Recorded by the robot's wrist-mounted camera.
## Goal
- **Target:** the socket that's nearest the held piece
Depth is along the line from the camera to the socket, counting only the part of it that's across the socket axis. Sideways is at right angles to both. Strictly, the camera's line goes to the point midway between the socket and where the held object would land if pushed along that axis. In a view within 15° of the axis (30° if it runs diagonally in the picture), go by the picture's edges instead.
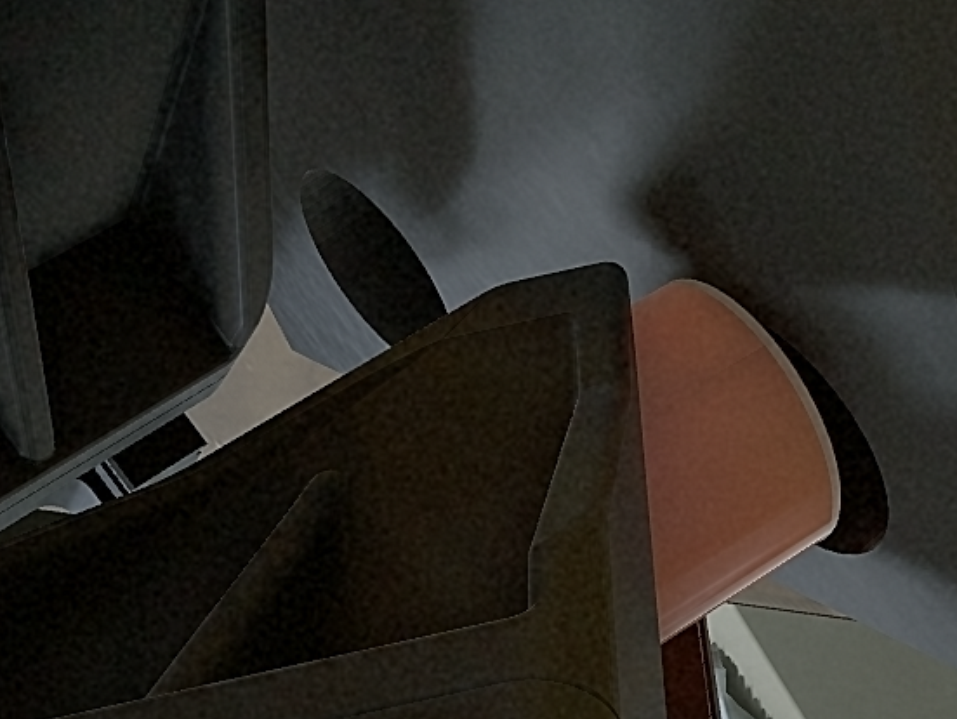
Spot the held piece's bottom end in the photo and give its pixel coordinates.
(744,411)
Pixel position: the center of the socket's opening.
(774,431)
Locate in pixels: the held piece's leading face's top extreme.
(664,287)
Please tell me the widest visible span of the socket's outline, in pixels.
307
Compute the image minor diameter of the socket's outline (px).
134
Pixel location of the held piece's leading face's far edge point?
(699,449)
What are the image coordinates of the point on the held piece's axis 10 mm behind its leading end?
(657,464)
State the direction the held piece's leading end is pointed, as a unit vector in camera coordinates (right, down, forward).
[0.76, -0.45, 0.47]
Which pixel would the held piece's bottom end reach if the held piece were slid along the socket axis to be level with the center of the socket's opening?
(759,399)
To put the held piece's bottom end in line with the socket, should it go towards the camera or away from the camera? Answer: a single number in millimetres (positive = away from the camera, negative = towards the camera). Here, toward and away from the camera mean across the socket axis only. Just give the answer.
2
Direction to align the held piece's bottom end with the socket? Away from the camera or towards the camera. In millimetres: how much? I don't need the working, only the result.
2 mm away
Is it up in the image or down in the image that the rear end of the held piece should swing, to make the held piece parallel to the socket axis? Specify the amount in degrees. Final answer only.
7.0° down
